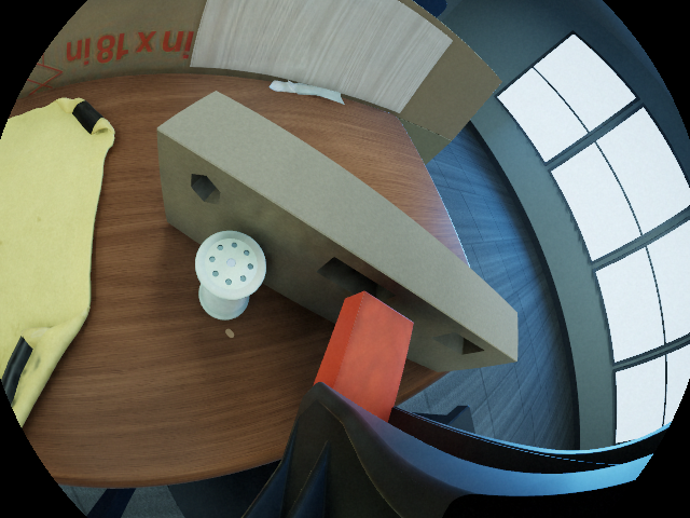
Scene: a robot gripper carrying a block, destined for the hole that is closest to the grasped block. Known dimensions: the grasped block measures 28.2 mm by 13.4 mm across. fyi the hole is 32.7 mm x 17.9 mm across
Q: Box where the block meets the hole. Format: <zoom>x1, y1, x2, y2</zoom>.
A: <zoom>270, 210, 520, 460</zoom>
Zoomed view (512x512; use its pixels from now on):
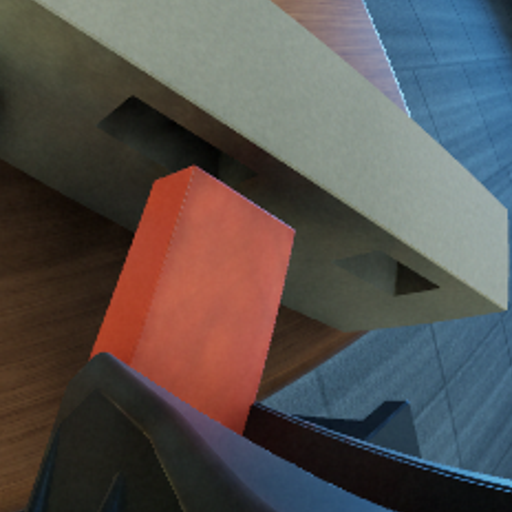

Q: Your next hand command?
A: Twist the block 3.5° counterclockwise, as seen from its back end. Shift the block 1.34 cm left. Then push it straight in.

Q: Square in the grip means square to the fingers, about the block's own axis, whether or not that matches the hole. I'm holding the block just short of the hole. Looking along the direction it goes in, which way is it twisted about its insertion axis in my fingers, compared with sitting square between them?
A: Clockwise

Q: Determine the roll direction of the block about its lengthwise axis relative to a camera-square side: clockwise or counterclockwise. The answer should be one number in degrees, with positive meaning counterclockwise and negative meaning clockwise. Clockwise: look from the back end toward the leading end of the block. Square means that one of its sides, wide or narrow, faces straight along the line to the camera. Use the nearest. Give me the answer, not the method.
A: -35.6
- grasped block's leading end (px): (226, 205)
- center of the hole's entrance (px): (176, 150)
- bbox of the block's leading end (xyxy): [154, 163, 296, 239]
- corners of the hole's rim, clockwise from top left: (94, 125), (132, 94), (259, 174), (210, 194)
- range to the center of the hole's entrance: 11.0 cm
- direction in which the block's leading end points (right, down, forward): [0.31, -0.77, 0.56]
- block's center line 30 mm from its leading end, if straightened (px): (185, 349)
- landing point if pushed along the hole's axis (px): (237, 165)
